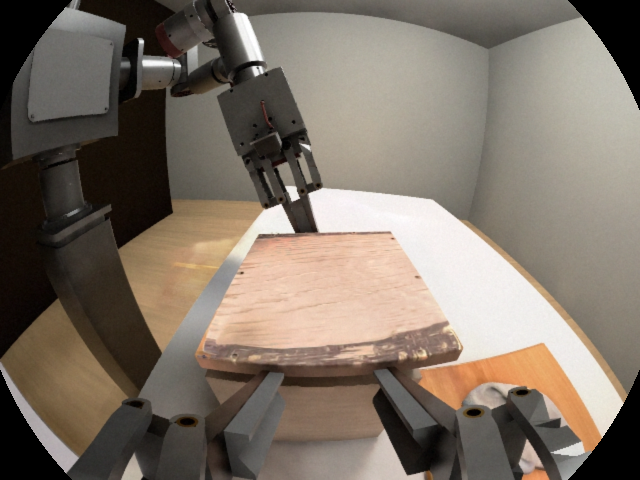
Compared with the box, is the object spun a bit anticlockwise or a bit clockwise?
clockwise

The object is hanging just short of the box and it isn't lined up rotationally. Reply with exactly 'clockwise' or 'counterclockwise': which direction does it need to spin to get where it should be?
counterclockwise

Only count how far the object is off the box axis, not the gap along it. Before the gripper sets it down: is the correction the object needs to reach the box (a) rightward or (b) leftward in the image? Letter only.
b

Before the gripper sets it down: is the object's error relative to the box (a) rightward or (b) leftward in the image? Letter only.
a

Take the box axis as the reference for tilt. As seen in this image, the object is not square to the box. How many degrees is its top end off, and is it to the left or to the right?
5 degrees, to the left

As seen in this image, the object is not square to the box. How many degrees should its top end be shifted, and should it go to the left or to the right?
5 degrees, to the right

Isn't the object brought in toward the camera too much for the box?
Yes

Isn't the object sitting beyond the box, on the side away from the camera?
No
